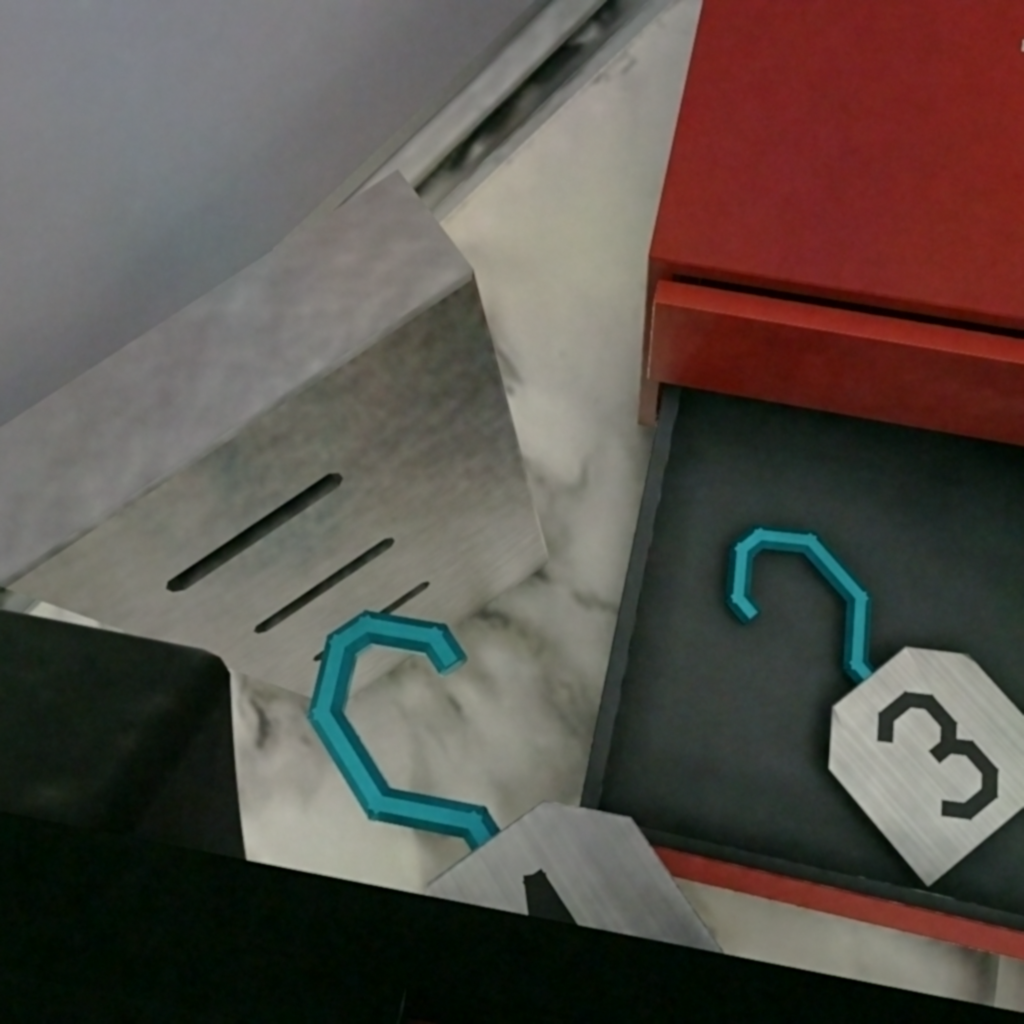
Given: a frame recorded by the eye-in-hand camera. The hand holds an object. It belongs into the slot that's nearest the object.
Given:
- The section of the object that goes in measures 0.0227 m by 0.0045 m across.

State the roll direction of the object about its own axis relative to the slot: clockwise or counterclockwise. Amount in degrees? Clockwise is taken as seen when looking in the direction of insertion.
2° clockwise
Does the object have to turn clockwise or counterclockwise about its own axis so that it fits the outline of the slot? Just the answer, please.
Counterclockwise
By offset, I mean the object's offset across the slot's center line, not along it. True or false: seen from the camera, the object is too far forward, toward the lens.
True
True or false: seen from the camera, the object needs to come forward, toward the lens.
False
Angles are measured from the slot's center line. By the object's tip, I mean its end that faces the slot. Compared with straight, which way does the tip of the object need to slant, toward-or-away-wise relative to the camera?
Toward the camera
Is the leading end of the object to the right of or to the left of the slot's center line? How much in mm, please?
0 mm
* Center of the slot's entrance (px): (325, 585)
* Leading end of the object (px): (347, 623)
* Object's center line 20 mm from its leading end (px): (424, 743)
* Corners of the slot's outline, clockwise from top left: (249, 629), (390, 534), (397, 543), (261, 635)
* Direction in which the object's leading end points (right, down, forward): [-0.56, -0.77, 0.30]
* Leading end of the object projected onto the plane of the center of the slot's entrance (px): (321, 583)
